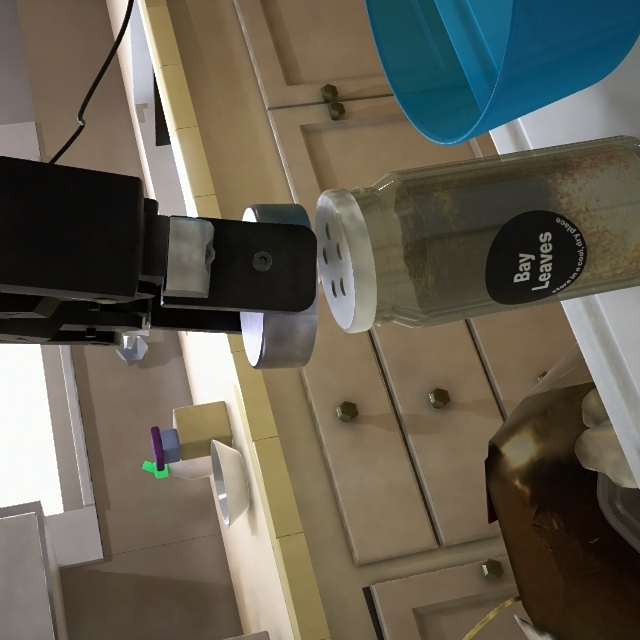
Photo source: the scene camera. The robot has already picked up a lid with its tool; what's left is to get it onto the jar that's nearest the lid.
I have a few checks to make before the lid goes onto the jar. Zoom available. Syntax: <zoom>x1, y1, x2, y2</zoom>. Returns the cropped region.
<zoom>180, 150, 490, 460</zoom>
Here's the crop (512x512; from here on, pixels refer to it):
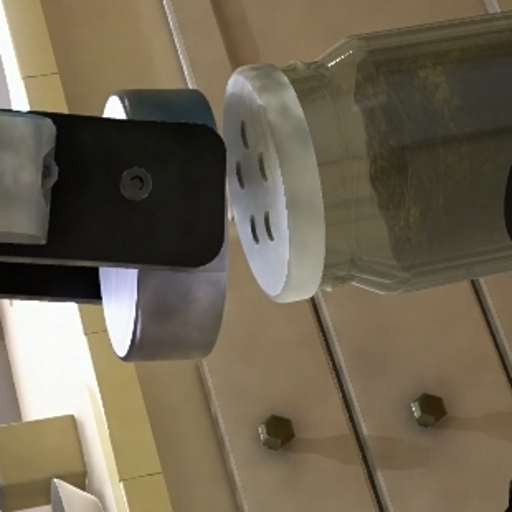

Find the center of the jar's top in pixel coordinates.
[254, 186]

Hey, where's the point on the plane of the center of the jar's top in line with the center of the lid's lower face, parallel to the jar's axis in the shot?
[245, 216]

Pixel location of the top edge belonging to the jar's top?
[233, 67]

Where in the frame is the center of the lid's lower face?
[200, 224]

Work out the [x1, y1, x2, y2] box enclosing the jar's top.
[220, 68, 291, 304]

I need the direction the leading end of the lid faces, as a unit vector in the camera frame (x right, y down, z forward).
[0.97, -0.03, 0.22]

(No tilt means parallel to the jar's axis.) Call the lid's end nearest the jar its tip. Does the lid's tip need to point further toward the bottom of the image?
No

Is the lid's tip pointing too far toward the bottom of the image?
Yes

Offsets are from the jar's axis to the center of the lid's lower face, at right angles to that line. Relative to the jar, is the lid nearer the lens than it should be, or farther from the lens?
Farther
